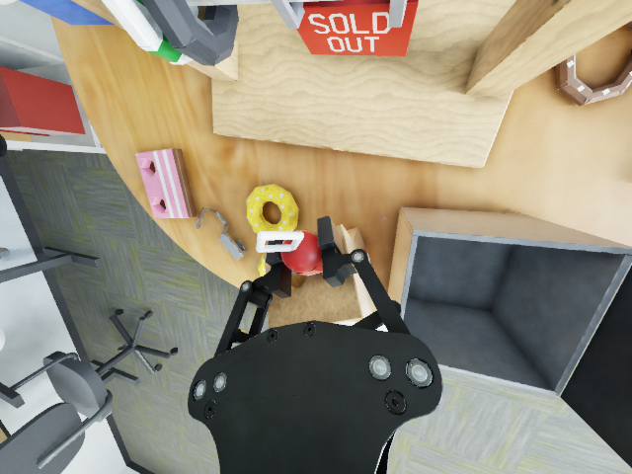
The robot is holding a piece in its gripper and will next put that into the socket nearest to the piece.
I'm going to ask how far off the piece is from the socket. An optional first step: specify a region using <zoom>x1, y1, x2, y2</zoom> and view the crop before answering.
<zoom>250, 180, 400, 330</zoom>
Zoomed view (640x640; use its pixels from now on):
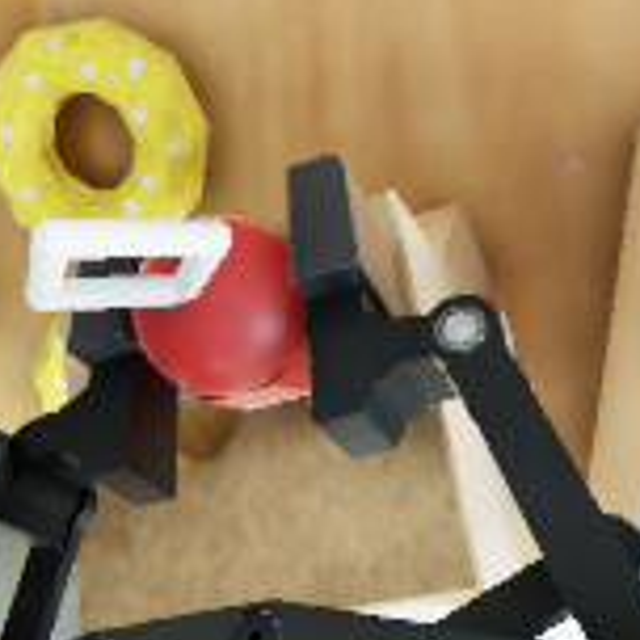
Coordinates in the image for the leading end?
[266, 321]
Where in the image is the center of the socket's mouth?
[180, 386]
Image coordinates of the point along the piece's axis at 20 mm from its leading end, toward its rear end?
[196, 294]
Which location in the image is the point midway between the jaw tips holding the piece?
[235, 252]
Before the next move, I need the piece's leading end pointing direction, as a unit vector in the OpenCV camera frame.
[0.38, 0.23, 0.89]
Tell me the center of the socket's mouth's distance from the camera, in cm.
13.1 cm
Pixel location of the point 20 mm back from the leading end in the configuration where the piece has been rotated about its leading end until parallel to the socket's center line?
[201, 282]
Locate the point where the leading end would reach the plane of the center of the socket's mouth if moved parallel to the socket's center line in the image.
[285, 332]
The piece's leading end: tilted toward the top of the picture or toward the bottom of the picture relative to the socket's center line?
up
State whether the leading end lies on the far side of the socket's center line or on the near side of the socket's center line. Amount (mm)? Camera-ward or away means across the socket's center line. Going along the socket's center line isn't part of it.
12 mm to the near side
